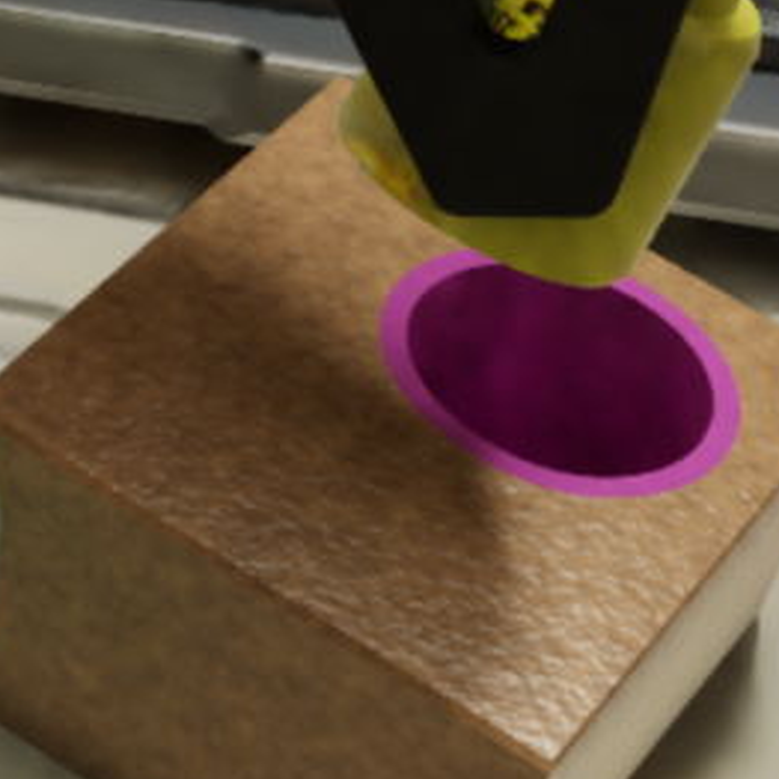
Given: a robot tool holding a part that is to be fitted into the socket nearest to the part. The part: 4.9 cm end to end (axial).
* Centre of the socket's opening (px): (560, 366)
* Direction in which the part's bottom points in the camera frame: [-0.43, 0.82, 0.38]
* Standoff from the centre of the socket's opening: 26 mm
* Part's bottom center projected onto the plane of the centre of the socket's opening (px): (401, 409)
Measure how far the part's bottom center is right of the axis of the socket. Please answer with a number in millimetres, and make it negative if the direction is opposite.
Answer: -12
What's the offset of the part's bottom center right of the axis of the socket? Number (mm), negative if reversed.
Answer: -12
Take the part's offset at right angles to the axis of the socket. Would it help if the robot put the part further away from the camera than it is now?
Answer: Yes
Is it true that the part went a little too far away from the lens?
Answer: No
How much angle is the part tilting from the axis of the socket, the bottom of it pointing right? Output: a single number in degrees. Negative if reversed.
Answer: -9
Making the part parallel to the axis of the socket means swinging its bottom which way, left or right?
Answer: Right
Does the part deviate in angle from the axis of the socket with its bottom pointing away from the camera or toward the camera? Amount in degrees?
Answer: Toward, 19°
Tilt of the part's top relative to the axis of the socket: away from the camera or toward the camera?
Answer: Away
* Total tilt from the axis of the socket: 21°
